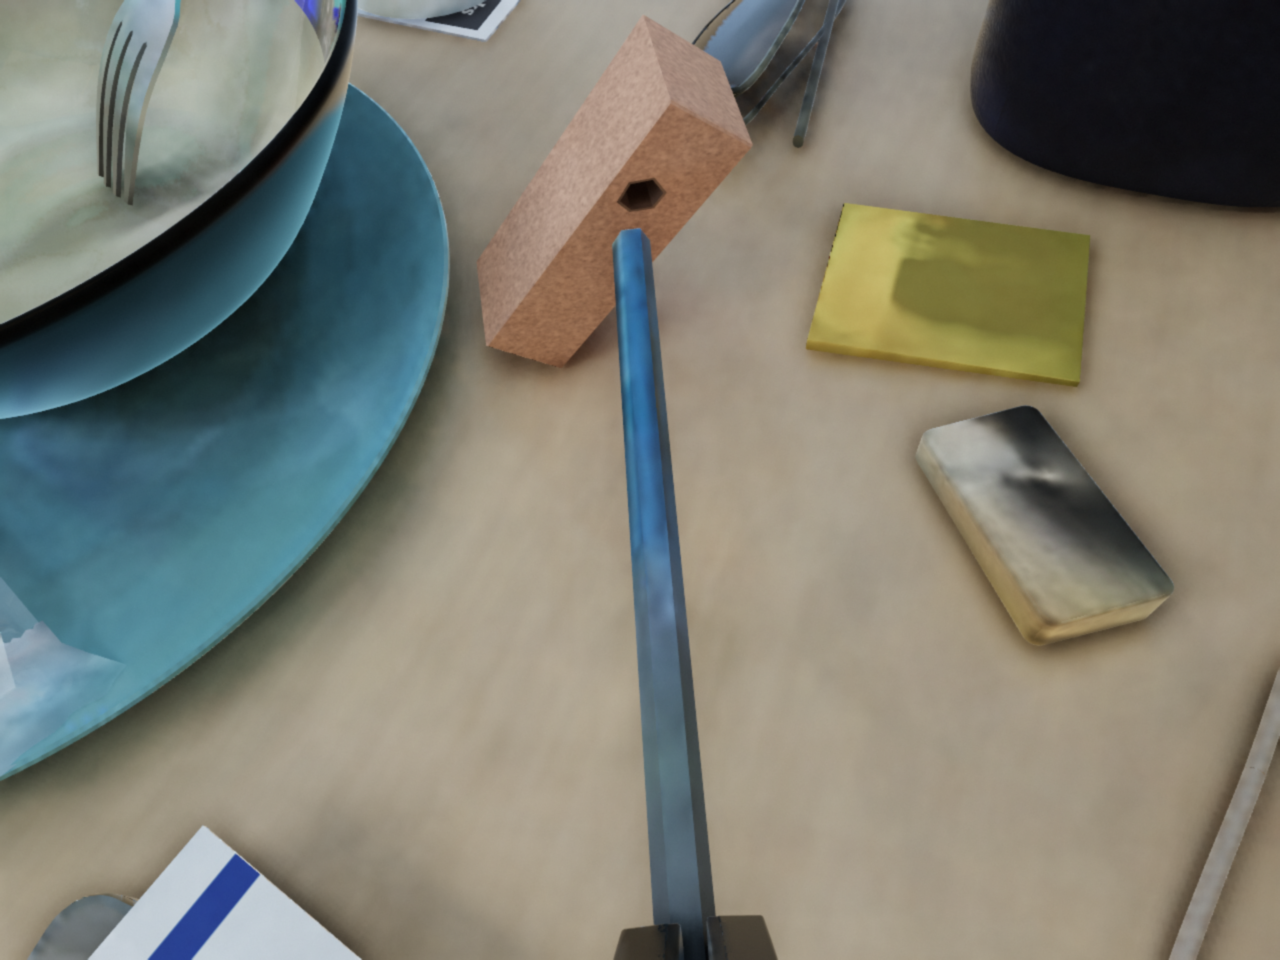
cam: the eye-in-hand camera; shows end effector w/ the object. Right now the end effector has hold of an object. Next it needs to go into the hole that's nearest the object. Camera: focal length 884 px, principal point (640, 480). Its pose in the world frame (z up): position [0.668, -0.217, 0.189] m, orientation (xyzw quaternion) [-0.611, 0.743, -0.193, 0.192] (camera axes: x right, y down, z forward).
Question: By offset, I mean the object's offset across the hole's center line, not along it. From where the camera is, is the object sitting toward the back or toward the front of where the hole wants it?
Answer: front
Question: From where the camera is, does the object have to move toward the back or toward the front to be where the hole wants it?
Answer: back
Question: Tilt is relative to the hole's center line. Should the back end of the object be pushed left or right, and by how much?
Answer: Right, 6°
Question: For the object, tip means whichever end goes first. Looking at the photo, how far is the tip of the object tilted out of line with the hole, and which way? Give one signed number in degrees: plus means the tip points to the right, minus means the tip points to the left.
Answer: 6°
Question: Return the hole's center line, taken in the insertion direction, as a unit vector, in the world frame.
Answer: [1.00, 0.00, 0.00]
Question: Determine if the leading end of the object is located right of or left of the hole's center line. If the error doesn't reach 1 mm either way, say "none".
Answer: Left
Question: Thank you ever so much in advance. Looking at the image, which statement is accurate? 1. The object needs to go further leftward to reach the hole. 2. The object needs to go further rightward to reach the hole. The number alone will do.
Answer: 2
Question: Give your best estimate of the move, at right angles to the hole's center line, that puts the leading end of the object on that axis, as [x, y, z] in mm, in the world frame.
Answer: [0.0, -5.7, -7.3]
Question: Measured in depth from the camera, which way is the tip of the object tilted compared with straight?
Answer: Away from the camera
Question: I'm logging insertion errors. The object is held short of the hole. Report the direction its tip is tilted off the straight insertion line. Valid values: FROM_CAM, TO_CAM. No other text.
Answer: FROM_CAM
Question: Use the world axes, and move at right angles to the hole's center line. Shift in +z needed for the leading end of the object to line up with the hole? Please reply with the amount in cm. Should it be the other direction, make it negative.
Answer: -0.73
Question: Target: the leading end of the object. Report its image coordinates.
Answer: (631, 239)
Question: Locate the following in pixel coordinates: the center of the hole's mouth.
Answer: (641, 195)
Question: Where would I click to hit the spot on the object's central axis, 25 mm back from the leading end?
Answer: (638, 329)
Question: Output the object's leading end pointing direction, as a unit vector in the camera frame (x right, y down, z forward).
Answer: [-0.06, -0.83, 0.56]
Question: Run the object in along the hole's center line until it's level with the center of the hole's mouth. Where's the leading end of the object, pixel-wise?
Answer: (614, 172)
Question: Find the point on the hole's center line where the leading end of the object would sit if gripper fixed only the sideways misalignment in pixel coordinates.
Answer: (659, 261)
